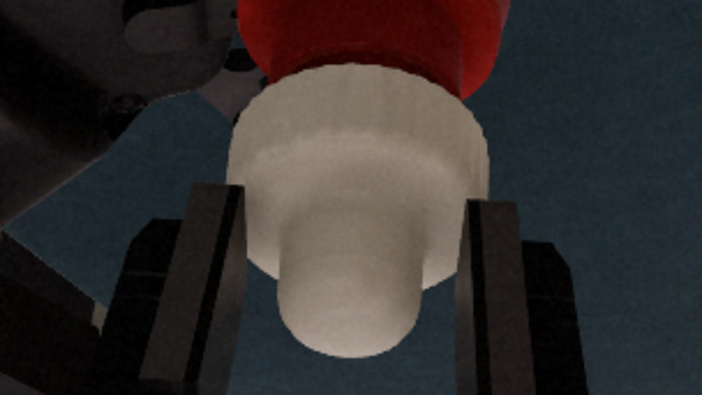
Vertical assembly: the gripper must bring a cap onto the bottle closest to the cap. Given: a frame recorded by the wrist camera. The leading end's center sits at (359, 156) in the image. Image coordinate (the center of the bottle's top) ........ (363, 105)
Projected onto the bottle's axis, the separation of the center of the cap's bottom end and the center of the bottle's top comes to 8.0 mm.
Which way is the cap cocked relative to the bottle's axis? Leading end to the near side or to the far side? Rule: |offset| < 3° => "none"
far side

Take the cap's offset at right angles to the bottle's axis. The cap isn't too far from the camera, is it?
Yes, it is.

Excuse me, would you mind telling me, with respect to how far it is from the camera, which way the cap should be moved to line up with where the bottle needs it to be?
Nearer the camera

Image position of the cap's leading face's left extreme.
(230, 147)

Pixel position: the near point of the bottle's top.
(368, 43)

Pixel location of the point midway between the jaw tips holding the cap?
(350, 270)

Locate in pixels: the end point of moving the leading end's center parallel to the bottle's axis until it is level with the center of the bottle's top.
(362, 113)

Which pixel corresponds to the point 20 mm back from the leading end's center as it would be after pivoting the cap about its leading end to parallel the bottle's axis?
(350, 274)

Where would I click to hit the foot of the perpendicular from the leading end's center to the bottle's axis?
(360, 148)
